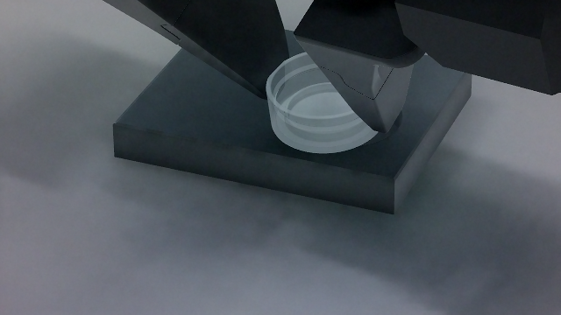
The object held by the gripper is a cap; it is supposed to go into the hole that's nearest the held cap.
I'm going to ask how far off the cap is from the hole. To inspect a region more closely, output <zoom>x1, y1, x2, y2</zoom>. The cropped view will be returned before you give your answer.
<zoom>220, 20, 460, 260</zoom>
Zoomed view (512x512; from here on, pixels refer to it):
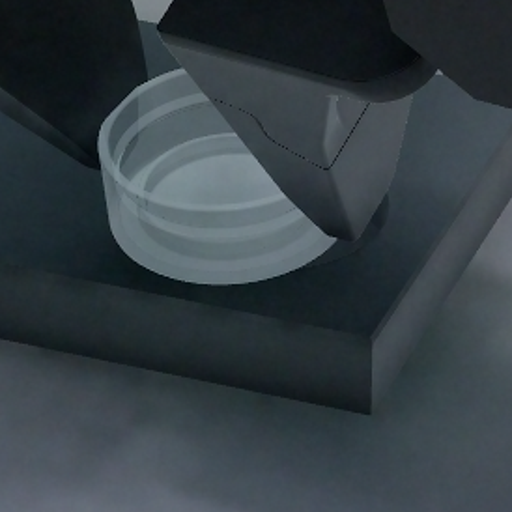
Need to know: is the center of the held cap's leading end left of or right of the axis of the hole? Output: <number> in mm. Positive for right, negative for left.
-3.2
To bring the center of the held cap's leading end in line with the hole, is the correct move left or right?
Right
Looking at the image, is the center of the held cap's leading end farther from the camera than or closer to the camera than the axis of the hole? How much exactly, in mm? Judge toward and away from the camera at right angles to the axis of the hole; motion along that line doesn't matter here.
8.6 mm closer
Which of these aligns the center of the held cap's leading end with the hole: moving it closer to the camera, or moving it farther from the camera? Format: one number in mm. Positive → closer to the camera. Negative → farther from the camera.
-8.6
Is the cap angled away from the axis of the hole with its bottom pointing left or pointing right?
Right
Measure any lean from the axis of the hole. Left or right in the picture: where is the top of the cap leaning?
Left
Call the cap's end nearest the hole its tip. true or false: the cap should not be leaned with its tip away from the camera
true
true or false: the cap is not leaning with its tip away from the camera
false
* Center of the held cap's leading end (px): (231, 212)
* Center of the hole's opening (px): (257, 203)
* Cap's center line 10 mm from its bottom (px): (225, 145)
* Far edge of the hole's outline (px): (257, 138)
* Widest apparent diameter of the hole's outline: 264 px
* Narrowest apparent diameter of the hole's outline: 133 px
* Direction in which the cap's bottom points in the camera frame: [0.08, 0.79, 0.61]
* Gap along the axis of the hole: 3.7 mm
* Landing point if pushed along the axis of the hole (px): (231, 239)
